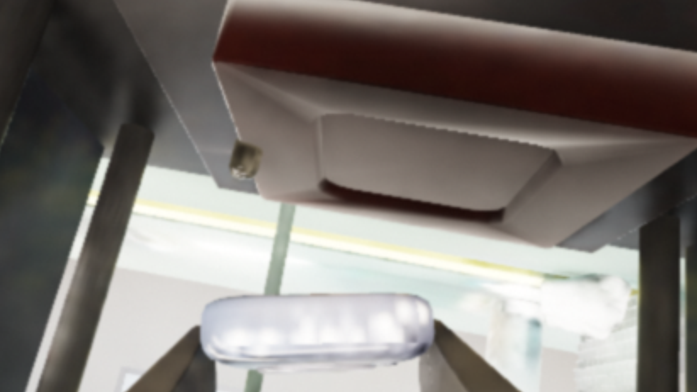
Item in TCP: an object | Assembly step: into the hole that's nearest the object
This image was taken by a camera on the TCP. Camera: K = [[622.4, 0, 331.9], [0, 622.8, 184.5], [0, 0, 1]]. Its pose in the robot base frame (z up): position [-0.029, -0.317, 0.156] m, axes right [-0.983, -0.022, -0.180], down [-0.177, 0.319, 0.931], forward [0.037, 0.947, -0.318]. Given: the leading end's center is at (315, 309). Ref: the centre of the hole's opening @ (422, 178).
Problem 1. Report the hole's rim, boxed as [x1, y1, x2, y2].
[308, 107, 579, 228]
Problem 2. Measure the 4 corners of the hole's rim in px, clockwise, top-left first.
(308, 107), (579, 151), (502, 228), (316, 196)
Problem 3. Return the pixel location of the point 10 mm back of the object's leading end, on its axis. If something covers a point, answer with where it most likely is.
(316, 363)
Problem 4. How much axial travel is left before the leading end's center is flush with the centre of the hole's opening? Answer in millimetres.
32 mm
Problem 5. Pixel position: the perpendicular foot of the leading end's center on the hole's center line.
(400, 329)
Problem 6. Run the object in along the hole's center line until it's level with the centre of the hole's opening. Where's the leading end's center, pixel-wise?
(345, 153)
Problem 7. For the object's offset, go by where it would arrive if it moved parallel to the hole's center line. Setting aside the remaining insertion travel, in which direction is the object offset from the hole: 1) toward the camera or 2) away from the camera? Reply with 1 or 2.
1
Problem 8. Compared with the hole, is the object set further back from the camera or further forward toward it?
Further forward
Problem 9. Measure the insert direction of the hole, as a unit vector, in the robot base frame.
[0.00, 0.00, -1.00]
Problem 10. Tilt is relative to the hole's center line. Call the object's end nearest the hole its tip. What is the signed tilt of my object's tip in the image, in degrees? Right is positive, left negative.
-12°
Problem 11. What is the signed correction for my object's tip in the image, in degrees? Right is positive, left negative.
12°
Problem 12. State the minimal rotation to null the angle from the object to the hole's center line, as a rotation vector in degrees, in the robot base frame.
[1, 12, 0]
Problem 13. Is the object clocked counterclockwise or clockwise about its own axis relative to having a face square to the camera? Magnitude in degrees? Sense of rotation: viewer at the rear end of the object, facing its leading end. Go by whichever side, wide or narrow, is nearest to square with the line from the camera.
clockwise, 2 degrees
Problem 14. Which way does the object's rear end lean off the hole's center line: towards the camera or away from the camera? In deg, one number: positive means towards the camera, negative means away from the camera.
-1
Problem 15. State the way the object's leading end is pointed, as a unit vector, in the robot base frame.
[0.21, -0.01, -0.98]
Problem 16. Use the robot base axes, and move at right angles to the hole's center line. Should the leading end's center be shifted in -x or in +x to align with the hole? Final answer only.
-x
